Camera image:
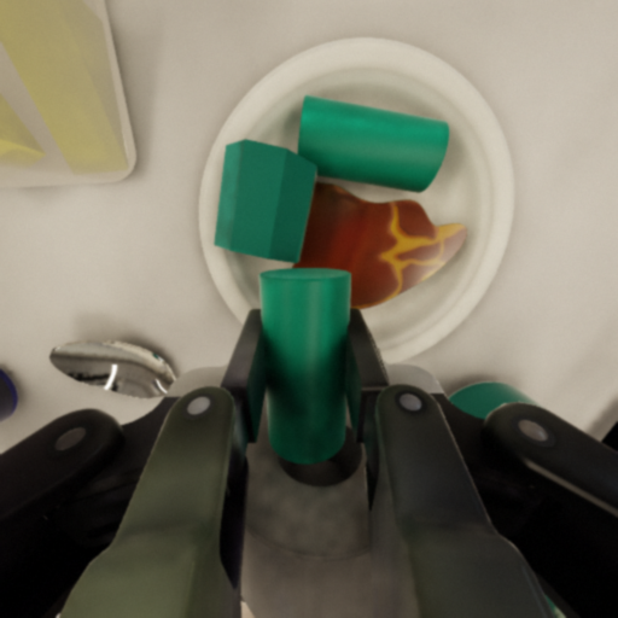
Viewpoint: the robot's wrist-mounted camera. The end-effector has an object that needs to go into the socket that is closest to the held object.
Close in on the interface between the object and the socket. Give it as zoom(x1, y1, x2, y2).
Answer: zoom(100, 248, 470, 618)
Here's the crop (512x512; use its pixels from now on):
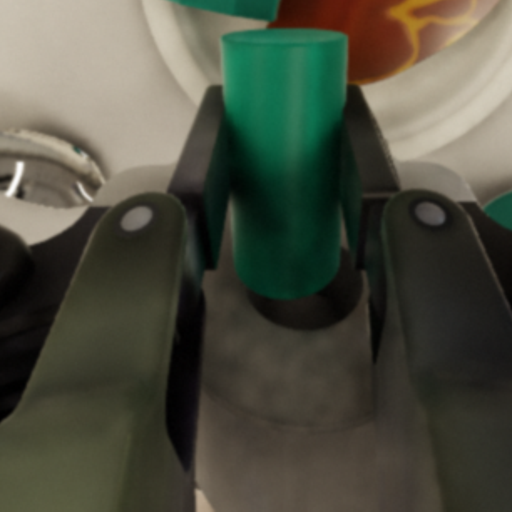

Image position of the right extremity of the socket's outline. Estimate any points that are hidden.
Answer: (362, 275)

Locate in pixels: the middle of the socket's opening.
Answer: (303, 274)

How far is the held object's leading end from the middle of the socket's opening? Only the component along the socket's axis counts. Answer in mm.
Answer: 4.7 mm

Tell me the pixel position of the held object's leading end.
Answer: (286, 255)

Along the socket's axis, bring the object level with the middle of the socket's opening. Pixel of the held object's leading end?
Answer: (286, 269)

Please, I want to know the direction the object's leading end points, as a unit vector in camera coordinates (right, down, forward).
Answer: [0.01, 0.96, 0.27]

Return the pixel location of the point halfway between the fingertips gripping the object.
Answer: (285, 117)

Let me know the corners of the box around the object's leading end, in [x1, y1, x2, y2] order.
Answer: [234, 221, 339, 301]

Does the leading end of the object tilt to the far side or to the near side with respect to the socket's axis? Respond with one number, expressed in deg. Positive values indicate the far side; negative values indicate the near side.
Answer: 0

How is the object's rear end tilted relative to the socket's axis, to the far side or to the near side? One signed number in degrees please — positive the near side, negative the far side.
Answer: 0

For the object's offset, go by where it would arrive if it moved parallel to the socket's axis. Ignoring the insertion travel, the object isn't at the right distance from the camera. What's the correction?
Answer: Bring it closer to the camera.

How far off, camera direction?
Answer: 1.5 mm too far from the camera.

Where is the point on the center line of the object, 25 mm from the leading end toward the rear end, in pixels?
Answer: (285, 172)

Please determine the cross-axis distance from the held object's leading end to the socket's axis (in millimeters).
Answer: 4.7

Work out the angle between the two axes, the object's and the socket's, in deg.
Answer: 0
